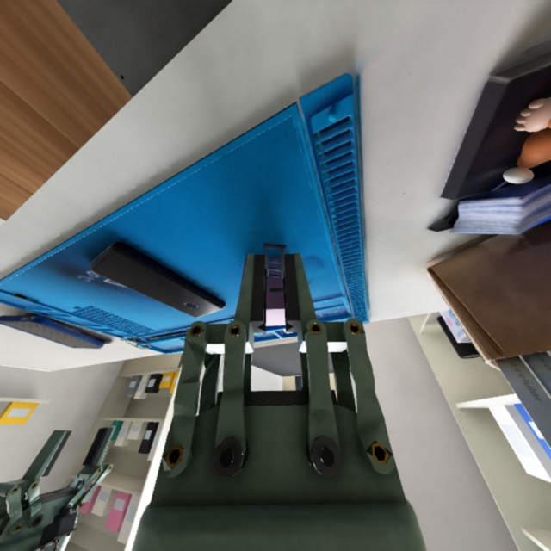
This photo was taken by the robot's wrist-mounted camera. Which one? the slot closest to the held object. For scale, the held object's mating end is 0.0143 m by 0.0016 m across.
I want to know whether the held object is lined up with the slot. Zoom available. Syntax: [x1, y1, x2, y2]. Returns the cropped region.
[220, 210, 320, 310]
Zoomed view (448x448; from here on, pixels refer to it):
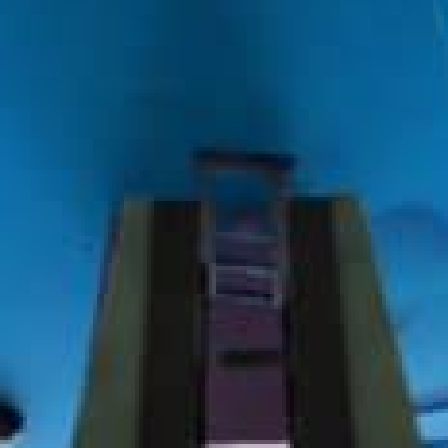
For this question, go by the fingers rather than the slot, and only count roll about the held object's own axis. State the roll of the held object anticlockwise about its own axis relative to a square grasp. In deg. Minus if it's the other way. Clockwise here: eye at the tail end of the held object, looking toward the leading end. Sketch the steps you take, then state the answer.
Across its leading end, its midline runs from (210, 293) to (283, 300)
Square in the fingers, that would run from (210, 298) to (284, 295)
So it's rolled about 10° clockwise
Final answer: -10
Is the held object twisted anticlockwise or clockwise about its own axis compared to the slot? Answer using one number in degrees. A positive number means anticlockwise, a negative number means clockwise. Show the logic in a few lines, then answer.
Across its leading end, its midline runs from (210, 293) to (283, 300)
Matched to the slot, that would run from (210, 297) to (284, 296)
So it's rolled about 9° clockwise
Final answer: -9
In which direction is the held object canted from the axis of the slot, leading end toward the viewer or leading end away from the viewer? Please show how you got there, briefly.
If it were straight, the held object would be seen about 38° from end-on
It's seen about 34° from end-on
Its tail end leans 38 - 34 = 4° toward the viewer, so its leading end points away from the viewer
Final answer: Away
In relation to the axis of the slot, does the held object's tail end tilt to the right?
Yes
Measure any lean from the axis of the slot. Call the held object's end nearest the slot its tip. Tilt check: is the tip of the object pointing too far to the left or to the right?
left
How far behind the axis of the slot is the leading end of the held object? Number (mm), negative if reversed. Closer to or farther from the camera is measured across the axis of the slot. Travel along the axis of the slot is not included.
-6.9
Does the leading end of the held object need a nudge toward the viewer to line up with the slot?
No
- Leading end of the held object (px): (247, 297)
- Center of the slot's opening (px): (256, 357)
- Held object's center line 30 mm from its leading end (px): (238, 189)
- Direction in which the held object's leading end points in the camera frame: [0.04, 0.56, 0.83]
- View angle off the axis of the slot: 34°
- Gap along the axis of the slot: 30.8 mm
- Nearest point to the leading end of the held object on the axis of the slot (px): (242, 269)
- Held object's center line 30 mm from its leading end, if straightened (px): (227, 180)
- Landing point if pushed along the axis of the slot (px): (261, 383)
